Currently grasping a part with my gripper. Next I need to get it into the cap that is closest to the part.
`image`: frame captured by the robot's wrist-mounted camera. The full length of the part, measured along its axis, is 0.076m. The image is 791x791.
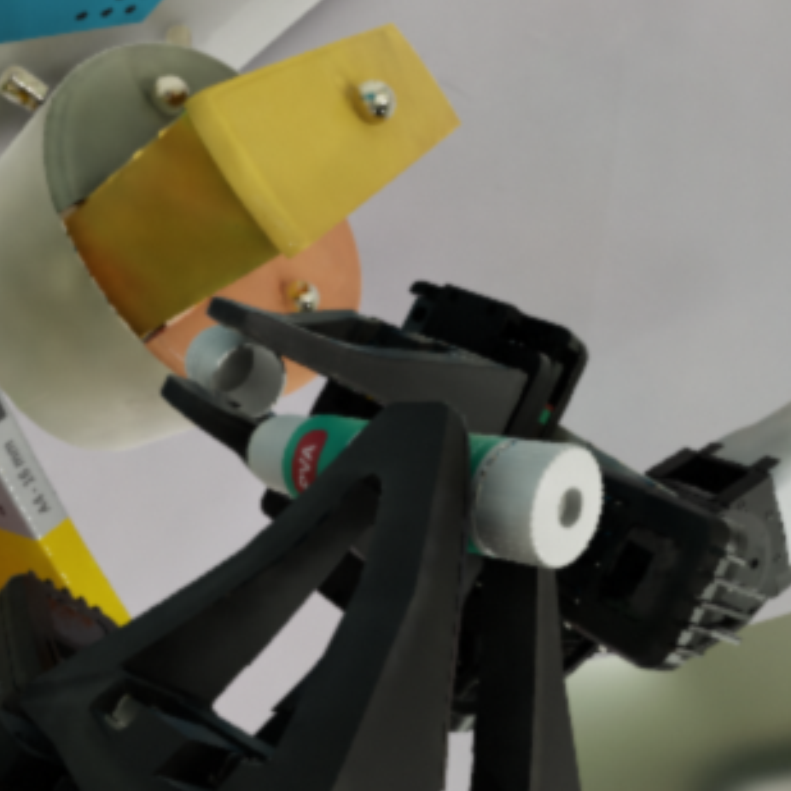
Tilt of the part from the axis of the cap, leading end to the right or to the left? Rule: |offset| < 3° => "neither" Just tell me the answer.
Left
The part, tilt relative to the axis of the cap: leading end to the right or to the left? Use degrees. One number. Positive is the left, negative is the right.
10.7
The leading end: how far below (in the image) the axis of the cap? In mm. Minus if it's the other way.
10.4
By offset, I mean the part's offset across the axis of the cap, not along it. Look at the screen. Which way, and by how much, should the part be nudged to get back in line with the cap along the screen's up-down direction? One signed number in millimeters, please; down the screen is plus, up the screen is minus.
-10.4 mm
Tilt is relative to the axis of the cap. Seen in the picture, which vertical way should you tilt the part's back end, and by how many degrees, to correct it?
Down, 10.2°
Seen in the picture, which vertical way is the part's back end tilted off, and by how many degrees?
Up, 10.2°
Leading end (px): [276, 450]
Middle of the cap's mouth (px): [249, 381]
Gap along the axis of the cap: 18.5 mm
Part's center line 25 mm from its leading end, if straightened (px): [330, 494]
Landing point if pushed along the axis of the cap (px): [244, 423]
